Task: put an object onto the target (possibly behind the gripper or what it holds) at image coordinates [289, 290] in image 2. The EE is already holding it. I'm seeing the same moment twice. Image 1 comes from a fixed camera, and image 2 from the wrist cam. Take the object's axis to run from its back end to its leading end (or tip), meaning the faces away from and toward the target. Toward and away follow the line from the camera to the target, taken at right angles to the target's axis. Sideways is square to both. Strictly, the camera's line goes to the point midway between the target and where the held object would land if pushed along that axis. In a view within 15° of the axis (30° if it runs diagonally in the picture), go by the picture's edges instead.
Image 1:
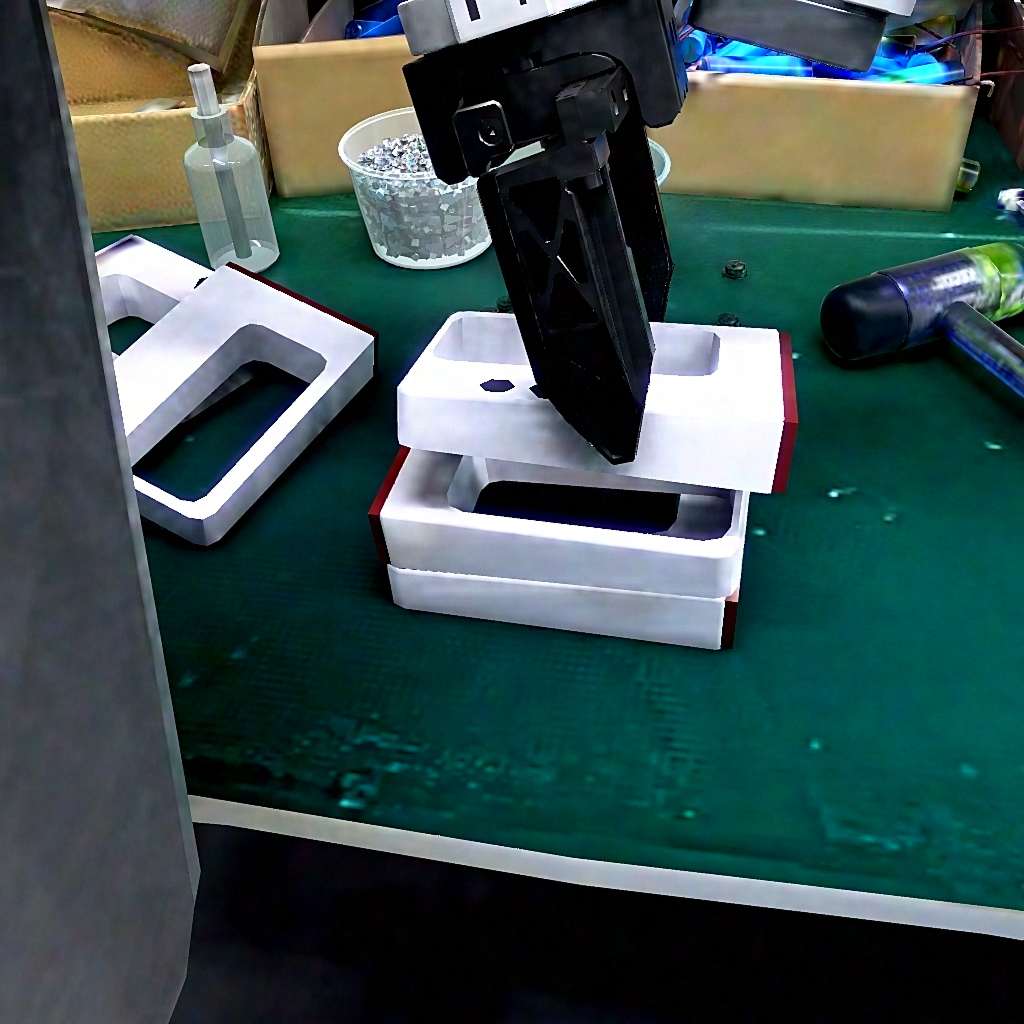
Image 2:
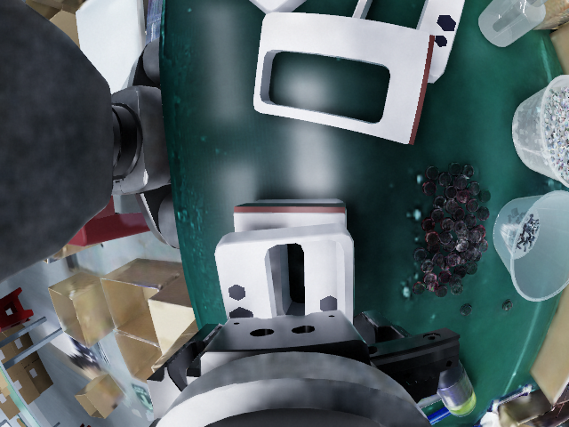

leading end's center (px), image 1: (598, 418)
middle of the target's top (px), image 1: (572, 457)
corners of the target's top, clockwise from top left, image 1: (437, 375), (758, 405), (738, 559), (369, 513)
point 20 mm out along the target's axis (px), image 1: (570, 401)
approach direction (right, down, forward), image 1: [0.06, 0.74, 0.67]
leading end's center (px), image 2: (291, 311)
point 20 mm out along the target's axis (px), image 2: (281, 306)
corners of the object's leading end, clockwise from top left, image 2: (219, 233), (346, 221), (345, 364), (248, 372)
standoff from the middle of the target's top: 12.5 mm
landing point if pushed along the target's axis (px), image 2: (295, 300)
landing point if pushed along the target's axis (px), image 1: (598, 452)
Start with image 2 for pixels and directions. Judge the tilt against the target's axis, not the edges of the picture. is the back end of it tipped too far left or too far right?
right
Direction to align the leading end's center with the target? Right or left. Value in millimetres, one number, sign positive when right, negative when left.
-6.0
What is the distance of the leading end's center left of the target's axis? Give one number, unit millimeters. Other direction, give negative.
-6.0
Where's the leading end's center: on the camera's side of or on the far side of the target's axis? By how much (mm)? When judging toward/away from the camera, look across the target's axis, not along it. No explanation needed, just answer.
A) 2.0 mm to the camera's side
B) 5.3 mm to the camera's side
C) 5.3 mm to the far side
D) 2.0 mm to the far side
C
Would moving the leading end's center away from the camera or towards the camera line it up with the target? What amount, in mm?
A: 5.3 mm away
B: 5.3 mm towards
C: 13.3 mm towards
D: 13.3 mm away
B
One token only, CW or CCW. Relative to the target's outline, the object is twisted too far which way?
CCW
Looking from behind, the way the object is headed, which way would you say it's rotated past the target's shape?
Counterclockwise.
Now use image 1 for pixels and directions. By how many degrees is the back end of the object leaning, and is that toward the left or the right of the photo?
5°, toward the right.
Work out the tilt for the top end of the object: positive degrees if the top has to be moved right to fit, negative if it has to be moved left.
-5°
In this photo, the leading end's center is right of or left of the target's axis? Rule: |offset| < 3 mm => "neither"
right
